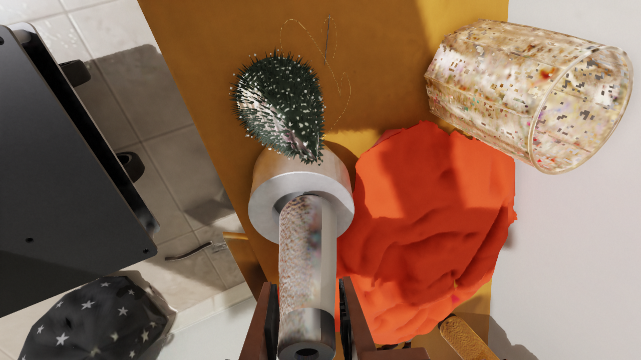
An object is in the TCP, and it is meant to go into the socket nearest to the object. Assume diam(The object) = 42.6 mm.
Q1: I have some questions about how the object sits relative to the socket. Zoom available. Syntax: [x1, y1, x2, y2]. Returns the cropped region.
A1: [130, 30, 460, 360]
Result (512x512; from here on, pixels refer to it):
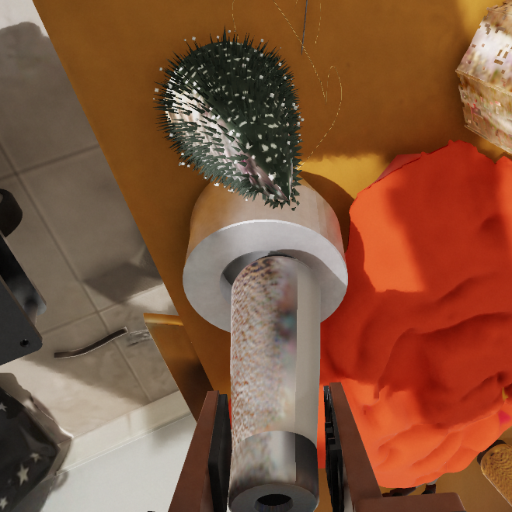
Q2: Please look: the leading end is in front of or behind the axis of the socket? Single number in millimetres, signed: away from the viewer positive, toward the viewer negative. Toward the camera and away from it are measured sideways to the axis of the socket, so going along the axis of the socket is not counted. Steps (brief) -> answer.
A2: Leading end at (276, 278), socket at (266, 285)
Gap along the axis ≈ 5.3 mm
Pushed straight in, it lands at (276, 271)
Its miss has a component of 14.2 px toward the viewer
Scale that way ≈ 1.41 px/mm
Offset = 14.2 / 1.41 = 10.1 mm
Final answer: -10.1
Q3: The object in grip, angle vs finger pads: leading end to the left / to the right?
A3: right
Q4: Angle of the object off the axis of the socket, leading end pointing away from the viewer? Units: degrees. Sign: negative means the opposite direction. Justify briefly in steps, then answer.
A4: Leading end at (276, 278)
50 mm back along its center line: (276, 357)
If it were straight, that would be at (277, 361)
The difference has a component of 3.1 px toward the viewer
At about 1.49 px/mm, that's 3.1 / 1.49 = 2.1 mm
Its tail end leans asin(2.1 / 50) = 2° that way, so its leading end points away from the viewer
Final answer: 2
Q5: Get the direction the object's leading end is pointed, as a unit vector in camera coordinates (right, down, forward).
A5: [-0.03, -0.59, 0.80]
